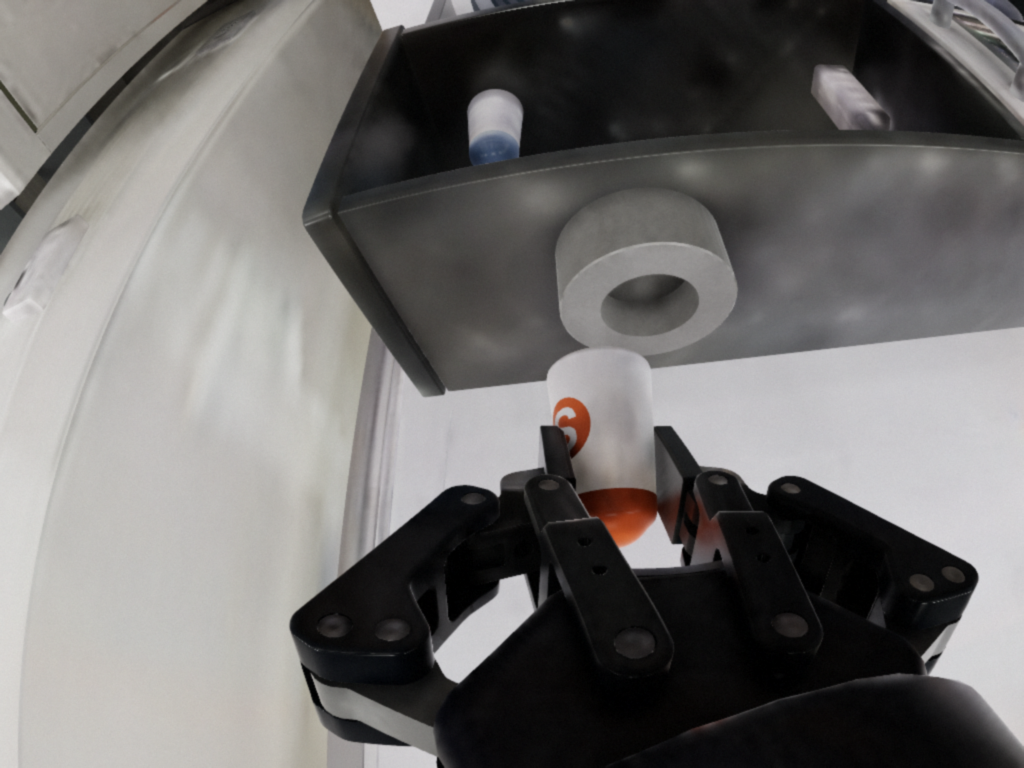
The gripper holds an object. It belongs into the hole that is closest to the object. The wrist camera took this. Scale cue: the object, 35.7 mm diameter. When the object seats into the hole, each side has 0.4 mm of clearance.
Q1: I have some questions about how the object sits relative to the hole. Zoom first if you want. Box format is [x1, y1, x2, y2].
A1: [350, 170, 790, 610]
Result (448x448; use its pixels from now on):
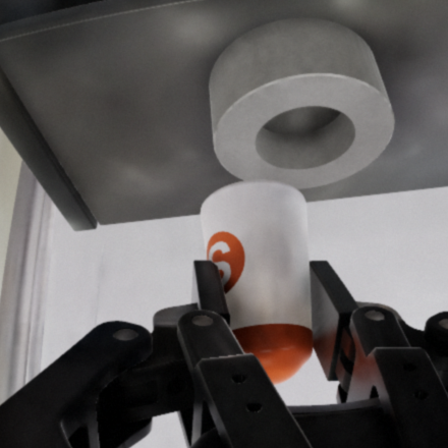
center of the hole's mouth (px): (305, 140)
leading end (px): (252, 205)
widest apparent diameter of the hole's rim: 101 px
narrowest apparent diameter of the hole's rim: 62 px
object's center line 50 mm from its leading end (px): (265, 351)
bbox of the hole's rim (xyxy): [255, 106, 355, 169]
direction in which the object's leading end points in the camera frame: [-0.01, -0.88, 0.48]
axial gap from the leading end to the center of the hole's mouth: 23.6 mm
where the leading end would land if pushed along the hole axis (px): (246, 149)
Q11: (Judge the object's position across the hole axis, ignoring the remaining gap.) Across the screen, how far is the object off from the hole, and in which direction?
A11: 21.4 mm to the left
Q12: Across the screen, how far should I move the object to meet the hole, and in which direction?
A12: 21.4 mm to the right
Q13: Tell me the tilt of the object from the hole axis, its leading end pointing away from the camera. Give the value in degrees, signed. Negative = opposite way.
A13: -1.1
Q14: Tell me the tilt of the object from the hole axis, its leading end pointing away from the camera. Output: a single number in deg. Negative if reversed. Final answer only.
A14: -1.1
